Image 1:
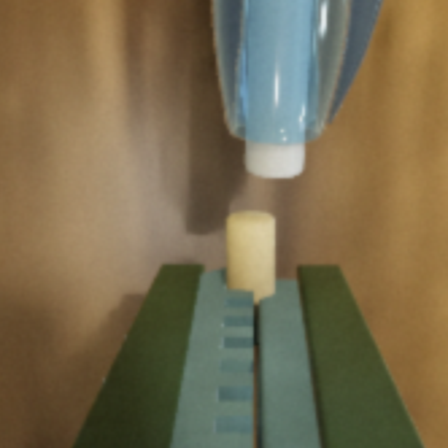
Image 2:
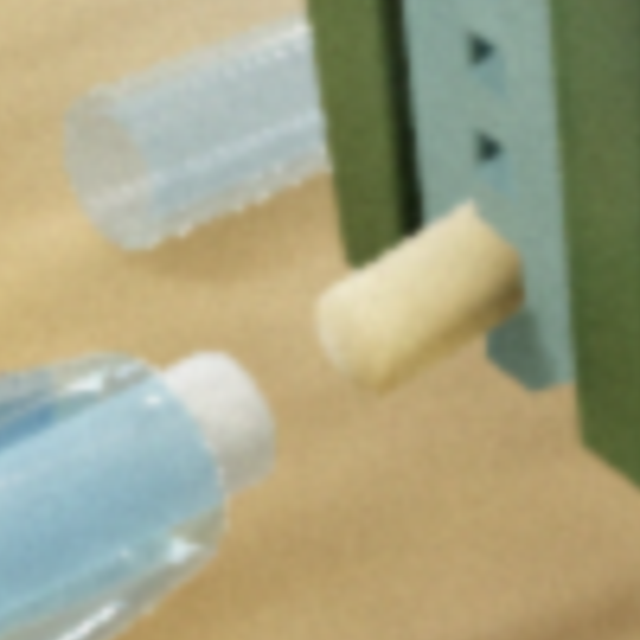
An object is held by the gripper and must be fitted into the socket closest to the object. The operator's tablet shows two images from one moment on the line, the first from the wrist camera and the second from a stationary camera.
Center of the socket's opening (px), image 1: (273, 169)
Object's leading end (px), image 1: (250, 216)
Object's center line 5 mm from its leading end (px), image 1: (250, 281)
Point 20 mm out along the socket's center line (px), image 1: (264, 404)
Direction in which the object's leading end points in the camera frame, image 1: [0.01, -0.94, -0.34]
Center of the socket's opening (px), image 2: (235, 415)
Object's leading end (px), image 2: (349, 347)
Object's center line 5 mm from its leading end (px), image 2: (481, 264)
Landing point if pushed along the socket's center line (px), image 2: (269, 388)
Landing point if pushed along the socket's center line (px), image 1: (251, 177)
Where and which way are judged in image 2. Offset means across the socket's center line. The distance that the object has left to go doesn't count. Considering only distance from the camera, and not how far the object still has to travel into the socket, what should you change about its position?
Move it farther from the camera
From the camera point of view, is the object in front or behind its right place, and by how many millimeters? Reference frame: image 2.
In front, 2.7 mm
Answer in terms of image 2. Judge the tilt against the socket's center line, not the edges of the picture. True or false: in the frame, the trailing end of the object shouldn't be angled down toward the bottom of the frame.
False
